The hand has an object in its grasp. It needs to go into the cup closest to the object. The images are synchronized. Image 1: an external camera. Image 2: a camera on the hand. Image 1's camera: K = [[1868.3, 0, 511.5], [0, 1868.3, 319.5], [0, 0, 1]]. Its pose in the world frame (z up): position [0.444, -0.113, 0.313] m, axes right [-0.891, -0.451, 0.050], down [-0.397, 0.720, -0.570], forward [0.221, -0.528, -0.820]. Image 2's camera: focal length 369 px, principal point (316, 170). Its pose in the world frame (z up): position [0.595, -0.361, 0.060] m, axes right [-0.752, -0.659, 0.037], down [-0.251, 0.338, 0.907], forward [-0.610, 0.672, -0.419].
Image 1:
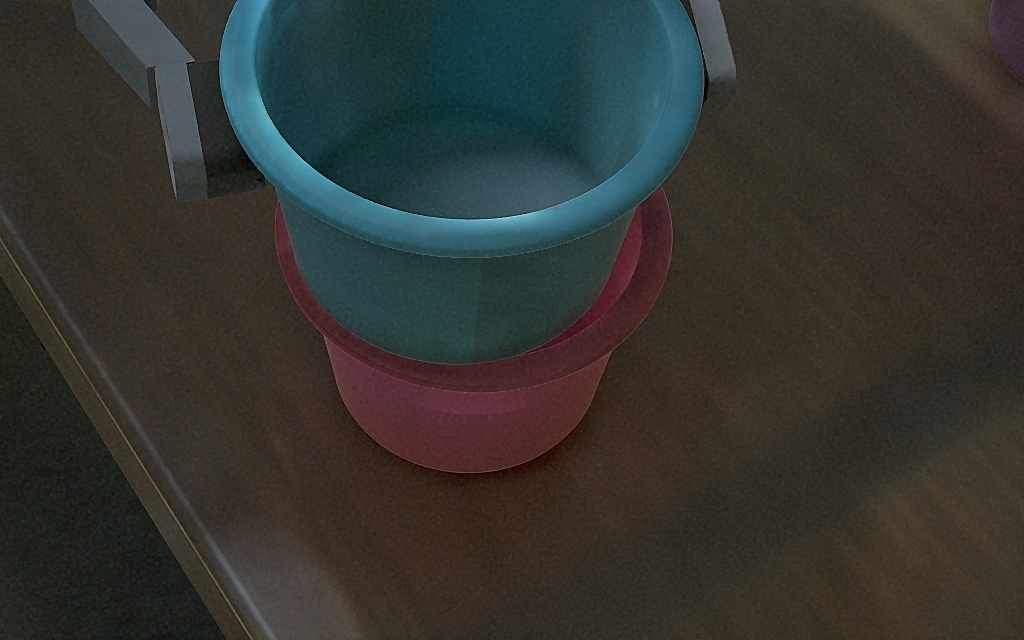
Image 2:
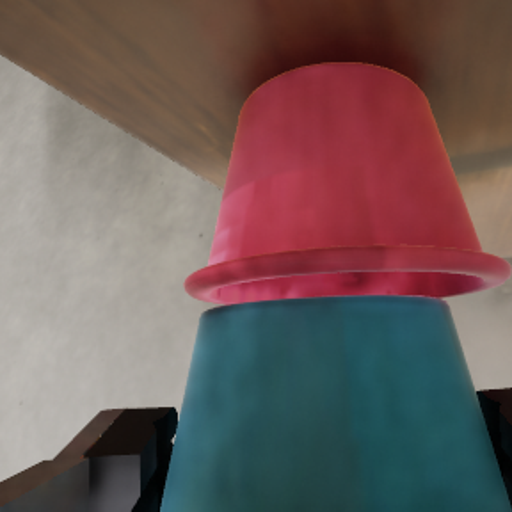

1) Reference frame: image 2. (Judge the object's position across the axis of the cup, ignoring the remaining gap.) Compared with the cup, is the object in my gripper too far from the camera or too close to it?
It's too far from the camera.

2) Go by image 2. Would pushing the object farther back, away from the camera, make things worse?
Yes

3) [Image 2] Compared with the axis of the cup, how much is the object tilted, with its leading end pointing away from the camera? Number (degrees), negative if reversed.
-0.3

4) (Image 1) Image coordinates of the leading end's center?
(454, 232)

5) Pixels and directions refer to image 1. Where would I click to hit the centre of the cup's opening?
(474, 217)

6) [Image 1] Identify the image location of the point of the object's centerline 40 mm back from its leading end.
(462, 78)

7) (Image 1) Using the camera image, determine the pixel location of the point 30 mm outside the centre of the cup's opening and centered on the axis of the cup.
(480, 105)

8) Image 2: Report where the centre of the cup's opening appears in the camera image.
(344, 294)

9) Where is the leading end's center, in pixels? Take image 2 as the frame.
(324, 307)

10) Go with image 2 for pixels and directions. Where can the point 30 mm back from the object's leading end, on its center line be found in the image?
(331, 463)

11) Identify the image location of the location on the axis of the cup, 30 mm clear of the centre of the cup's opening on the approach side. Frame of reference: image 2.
(355, 454)

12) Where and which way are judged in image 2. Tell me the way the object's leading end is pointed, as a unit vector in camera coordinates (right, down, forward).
[-0.04, -0.91, 0.41]

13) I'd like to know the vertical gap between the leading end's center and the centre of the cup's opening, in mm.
2.4 mm

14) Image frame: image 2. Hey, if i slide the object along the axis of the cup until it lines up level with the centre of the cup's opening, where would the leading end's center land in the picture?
(323, 297)

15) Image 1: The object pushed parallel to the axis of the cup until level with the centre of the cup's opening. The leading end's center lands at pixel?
(454, 240)

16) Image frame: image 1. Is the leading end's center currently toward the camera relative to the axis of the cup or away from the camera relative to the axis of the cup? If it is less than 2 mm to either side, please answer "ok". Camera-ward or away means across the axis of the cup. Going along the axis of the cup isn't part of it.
Toward

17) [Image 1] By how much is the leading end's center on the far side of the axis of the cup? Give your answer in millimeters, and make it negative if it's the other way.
-5.4
